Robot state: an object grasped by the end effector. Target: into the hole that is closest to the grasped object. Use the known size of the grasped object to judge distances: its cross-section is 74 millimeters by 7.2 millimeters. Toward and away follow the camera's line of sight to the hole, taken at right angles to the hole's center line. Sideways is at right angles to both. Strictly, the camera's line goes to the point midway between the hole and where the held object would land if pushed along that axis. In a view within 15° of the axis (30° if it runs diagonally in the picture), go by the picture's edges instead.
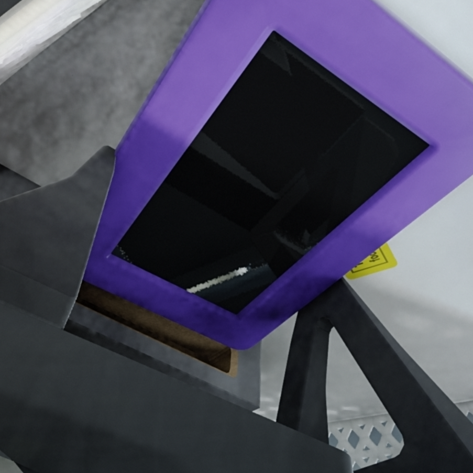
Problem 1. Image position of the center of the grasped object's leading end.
x=154, y=305

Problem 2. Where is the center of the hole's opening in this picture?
x=141, y=317

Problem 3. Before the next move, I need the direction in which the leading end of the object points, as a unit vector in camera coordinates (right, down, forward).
[-0.53, 0.57, 0.63]

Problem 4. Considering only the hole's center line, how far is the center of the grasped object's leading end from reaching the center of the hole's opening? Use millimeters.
8.1 mm

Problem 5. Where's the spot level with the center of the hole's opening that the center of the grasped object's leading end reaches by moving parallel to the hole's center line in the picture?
x=142, y=316

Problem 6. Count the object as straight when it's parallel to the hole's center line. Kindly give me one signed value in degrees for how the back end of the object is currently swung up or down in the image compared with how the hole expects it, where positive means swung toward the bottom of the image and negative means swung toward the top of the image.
-5°

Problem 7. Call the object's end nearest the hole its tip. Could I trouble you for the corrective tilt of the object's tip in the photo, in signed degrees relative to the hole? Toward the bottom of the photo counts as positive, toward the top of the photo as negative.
-5°

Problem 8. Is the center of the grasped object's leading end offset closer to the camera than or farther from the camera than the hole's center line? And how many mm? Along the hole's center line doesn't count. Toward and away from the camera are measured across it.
0.5 mm farther

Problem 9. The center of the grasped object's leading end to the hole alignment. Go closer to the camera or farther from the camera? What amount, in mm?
0.5 mm closer

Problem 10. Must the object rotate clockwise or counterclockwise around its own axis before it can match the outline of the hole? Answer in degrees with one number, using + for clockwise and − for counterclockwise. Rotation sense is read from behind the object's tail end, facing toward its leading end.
-1
